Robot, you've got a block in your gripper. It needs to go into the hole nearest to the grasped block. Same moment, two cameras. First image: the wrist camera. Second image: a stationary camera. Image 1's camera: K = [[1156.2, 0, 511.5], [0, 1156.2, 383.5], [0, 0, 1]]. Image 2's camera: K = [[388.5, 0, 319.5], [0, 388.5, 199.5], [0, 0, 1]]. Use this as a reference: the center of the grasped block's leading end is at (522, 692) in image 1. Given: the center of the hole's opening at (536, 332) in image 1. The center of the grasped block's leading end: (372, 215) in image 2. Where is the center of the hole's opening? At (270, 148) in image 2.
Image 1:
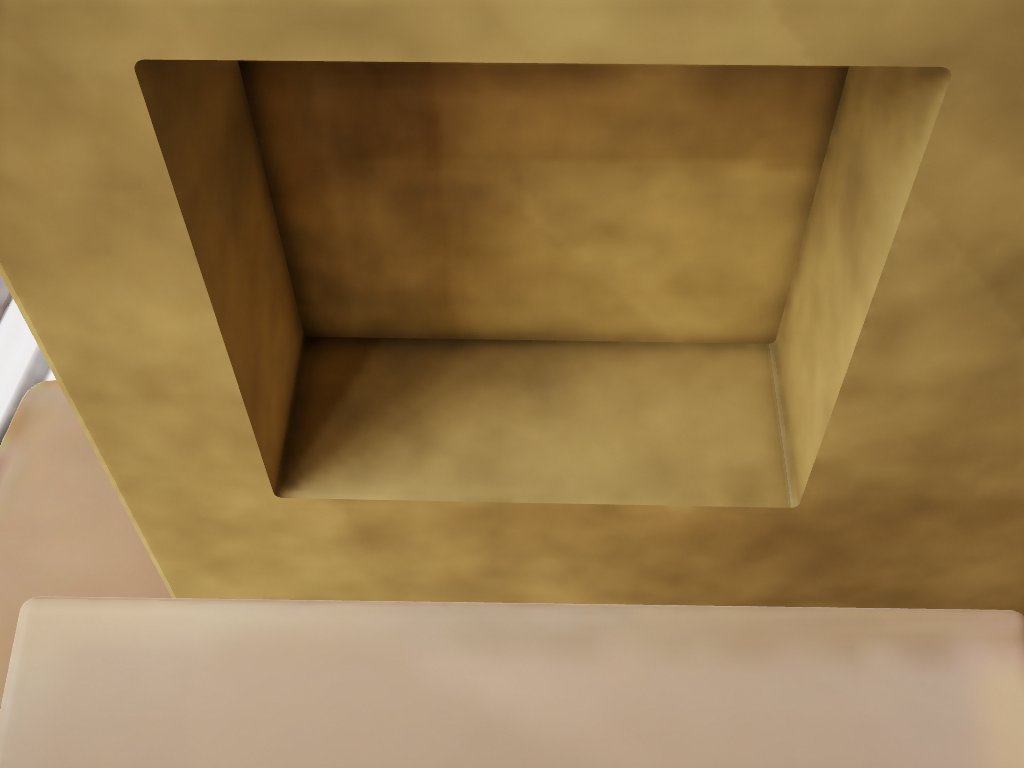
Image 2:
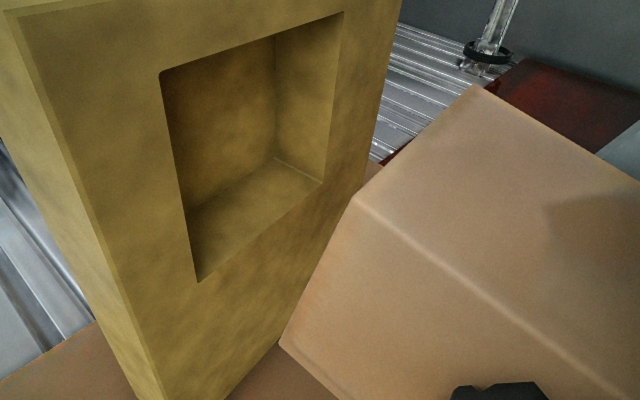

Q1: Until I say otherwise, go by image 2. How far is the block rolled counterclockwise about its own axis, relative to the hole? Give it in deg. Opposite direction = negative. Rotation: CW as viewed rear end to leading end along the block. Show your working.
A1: Across its leading end, its midline runs from (303, 290) to (419, 165)
Matched to the hole, that would run from (303, 290) to (419, 165)
So it's rolled about 0°
So: 0
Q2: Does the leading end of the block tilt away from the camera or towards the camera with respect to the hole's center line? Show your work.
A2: If it were straight, the block would be seen about 75° from end-on
It's seen about 84° from end-on
Its rear end leans 84 - 75 = 9° away from the camera, so its leading end points towards the camera
So: towards
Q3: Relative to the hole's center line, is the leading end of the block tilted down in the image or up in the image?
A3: up
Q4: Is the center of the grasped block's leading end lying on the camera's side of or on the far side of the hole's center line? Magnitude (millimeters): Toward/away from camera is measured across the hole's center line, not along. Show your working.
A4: Image 2: leading end at (372, 215), hole at (270, 148)
Image 1: leading end at (522, 692), hole at (536, 332)
Let g be the gap along the axis, d the offset away from image 2's camera, and s the offset downward in image 2
s ≈ 3.3 mm
In image 2 it looks 30.4 mm out along the axis: 0.84 g + 0.54 d - 0.01 s = 30.4
In image 1 it looks -0.5 mm across the axis (right is positive): 0.74 d - 0.67 s = -0.5
Solving: g = 34.7 mm, d = 2.3 mm
So: 2.3 mm to the far side
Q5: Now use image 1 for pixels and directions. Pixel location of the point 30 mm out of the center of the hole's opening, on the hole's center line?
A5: (530, 616)
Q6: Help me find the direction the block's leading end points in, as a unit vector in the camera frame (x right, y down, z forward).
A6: [0.02, -0.91, 0.42]
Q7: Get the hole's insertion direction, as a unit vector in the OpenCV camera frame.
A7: [0.03, -0.79, 0.61]
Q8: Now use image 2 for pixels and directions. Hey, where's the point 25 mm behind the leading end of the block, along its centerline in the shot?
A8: (457, 278)
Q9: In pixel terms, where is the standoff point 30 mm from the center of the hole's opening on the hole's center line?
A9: (360, 194)
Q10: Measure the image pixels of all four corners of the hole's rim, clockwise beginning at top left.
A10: (157, 72), (344, 10), (322, 183), (197, 284)
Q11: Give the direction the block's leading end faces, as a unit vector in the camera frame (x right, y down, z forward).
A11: [-0.77, -0.59, 0.23]
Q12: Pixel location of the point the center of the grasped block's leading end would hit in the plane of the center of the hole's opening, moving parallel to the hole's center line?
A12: (269, 160)
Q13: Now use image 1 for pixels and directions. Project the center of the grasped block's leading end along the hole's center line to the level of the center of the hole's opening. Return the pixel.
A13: (530, 357)
